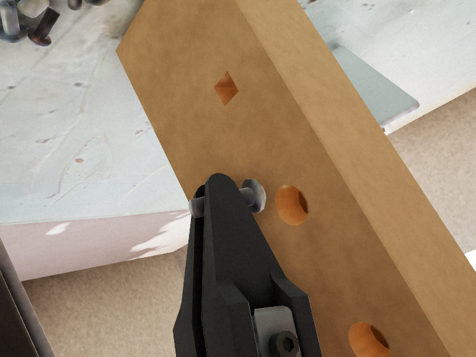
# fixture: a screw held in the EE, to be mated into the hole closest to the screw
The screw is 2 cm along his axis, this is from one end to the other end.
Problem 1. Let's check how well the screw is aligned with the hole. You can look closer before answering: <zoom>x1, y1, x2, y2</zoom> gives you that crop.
<zoom>180, 100, 390, 310</zoom>
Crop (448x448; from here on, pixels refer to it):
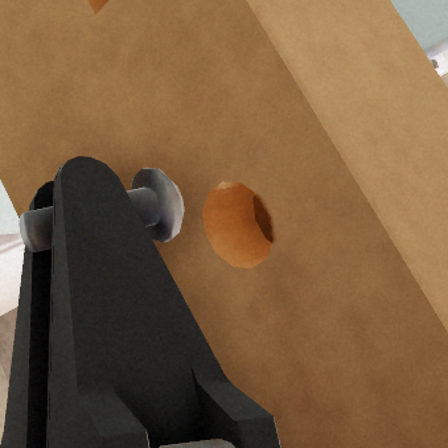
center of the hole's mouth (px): (236, 224)
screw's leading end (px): (168, 201)
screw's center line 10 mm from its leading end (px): (102, 216)
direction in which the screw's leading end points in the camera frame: [0.82, -0.16, 0.55]
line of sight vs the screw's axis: 55°
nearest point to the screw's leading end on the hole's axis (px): (176, 240)
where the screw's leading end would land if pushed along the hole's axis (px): (229, 188)

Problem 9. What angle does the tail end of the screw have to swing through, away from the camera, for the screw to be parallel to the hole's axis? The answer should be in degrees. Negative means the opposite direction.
-12

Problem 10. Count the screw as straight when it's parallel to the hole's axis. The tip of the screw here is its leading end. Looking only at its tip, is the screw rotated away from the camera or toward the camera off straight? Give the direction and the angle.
Toward the camera, 12°
